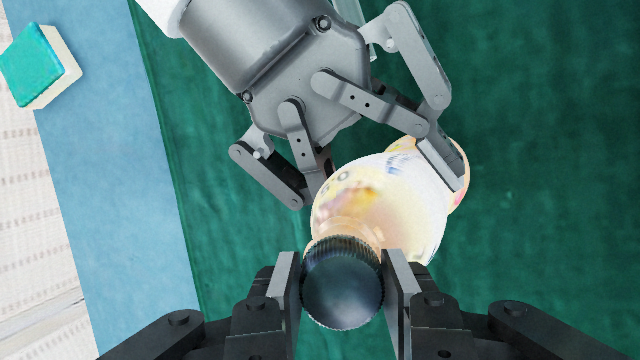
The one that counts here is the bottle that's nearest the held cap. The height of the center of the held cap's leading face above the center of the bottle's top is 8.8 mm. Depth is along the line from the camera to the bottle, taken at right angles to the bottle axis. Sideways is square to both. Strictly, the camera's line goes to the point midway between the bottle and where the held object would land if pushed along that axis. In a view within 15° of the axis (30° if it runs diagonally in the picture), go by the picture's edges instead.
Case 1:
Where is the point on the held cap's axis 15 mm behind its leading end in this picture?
(341, 290)
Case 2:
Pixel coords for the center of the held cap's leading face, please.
(340, 272)
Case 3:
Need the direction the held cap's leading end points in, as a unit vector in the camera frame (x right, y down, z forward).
[0.02, -0.20, 0.98]
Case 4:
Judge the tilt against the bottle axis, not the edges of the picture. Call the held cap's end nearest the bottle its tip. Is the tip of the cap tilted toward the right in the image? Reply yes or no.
no
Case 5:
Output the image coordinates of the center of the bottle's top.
(330, 265)
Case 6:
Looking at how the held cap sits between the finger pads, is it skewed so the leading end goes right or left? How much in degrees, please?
0 degrees
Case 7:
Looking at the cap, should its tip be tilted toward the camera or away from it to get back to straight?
toward
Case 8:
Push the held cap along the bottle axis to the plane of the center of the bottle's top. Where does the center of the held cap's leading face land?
(349, 263)
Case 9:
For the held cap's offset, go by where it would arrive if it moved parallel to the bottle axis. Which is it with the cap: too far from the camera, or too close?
Too close to the camera, 6.6 mm.
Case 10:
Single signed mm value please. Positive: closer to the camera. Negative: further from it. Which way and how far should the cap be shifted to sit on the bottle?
-6.6
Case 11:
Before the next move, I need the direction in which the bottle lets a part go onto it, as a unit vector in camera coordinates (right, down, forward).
[0.42, -0.21, 0.88]
